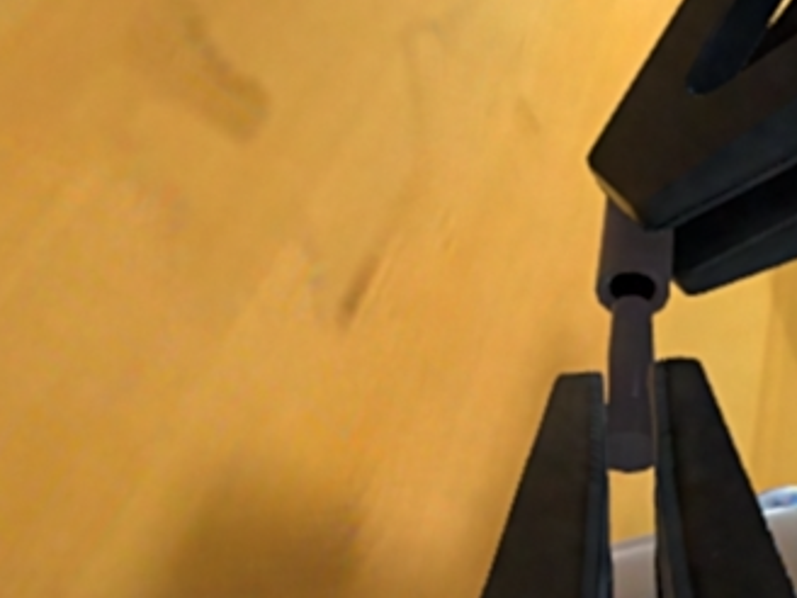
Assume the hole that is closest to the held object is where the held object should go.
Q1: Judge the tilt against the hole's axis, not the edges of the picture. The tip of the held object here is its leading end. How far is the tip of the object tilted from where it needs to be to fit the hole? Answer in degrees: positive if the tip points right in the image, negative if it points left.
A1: -4°
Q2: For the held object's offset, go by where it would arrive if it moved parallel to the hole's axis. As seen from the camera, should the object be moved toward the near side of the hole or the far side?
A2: near
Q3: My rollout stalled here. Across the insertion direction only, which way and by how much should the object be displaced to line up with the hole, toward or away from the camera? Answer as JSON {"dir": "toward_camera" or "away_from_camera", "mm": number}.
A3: {"dir": "toward_camera", "mm": 2}
